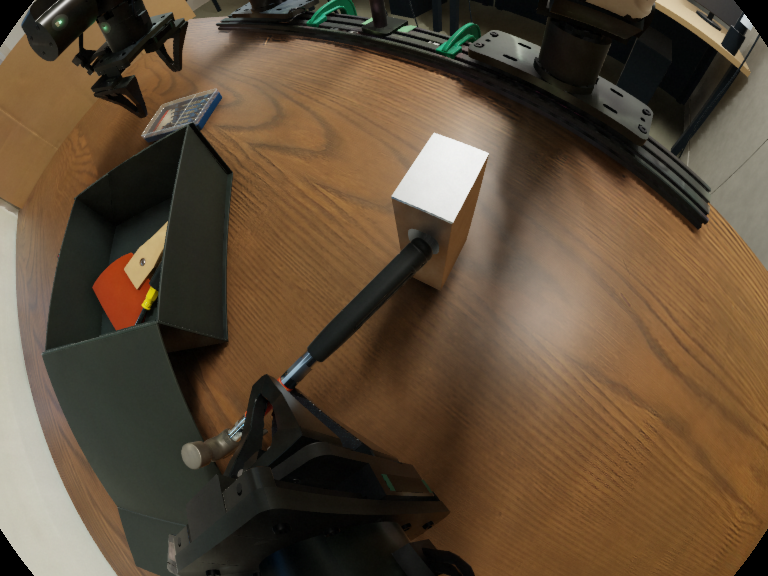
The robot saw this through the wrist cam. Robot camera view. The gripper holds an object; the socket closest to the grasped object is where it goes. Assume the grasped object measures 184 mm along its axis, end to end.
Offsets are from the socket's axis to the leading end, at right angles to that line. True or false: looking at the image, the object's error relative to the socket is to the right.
True
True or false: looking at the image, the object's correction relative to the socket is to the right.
False
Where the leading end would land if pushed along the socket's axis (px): (429, 240)
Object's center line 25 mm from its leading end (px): (392, 278)
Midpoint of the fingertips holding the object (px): (274, 384)
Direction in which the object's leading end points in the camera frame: [0.71, -0.70, -0.05]
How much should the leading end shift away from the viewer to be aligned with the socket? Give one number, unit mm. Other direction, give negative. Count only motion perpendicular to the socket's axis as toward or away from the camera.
6
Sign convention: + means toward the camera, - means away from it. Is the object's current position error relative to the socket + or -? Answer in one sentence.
The error is +.
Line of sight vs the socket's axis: 68 deg
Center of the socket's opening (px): (423, 242)
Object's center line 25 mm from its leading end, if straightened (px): (403, 285)
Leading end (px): (427, 243)
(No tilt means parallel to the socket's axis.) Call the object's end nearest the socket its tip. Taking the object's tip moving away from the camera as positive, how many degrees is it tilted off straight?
-14°
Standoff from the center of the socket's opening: 2 mm
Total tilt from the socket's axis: 21 deg
